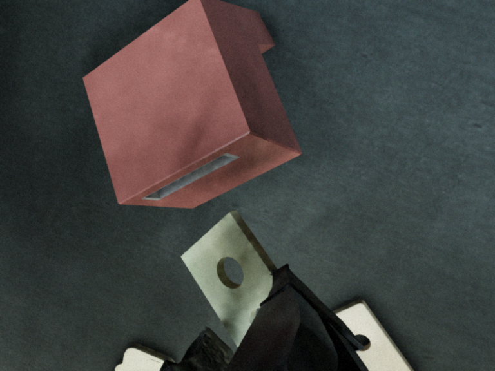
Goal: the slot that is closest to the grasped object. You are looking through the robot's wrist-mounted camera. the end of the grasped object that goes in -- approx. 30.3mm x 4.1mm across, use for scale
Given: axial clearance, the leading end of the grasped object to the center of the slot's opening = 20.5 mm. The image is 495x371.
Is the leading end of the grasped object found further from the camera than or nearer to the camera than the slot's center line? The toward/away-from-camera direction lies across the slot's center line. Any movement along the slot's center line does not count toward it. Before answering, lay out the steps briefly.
Leading end at (207, 233), slot at (189, 178)
Gap along the axis ≈ 20.5 mm
Pushed straight in, it lands at (189, 180)
Its miss has a component of 1.9 px further from the camera
Scale that way ≈ 0.85 px/mm
Offset = 1.9 / 0.85 = 2.2 mm
=> further
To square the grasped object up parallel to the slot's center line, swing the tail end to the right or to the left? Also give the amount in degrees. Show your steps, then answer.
Leading end at (207, 233)
20 mm back along its center line: (238, 282)
If it were straight, that would be at (225, 289)
The difference has a component of 14.8 px to the right
At about 2.98 px/mm, that's 14.8 / 2.98 = 5.0 mm
Its tail end leans asin(5.0 / 20) = 14° that way, so its leading end points to the left
=> 14 deg left
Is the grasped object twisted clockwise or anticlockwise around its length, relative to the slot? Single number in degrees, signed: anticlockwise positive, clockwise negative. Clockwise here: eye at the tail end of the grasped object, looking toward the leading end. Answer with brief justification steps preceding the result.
Across its leading end, its midline runs from (184, 254) to (232, 210)
Matched to the slot, that would run from (177, 257) to (238, 208)
So it's rolled about 14° anticlockwise
=> 14
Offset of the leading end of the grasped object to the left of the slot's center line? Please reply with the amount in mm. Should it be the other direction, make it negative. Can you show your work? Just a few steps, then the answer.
Leading end at (207, 233), slot at (189, 178)
Gap along the axis ≈ 20.5 mm
Pushed straight in, it lands at (189, 180)
Its miss has a component of 0.8 px to the left
Scale that way ≈ 2.82 px/mm
Offset = 0.8 / 2.82 = 0.3 mm
=> 0.3
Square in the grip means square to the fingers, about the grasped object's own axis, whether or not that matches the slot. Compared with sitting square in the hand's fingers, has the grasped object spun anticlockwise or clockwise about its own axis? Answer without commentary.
anticlockwise
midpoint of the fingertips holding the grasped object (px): (254, 309)
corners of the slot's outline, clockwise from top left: (144, 197), (223, 155), (236, 158), (160, 198)
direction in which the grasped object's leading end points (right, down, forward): [-0.56, -0.80, 0.22]
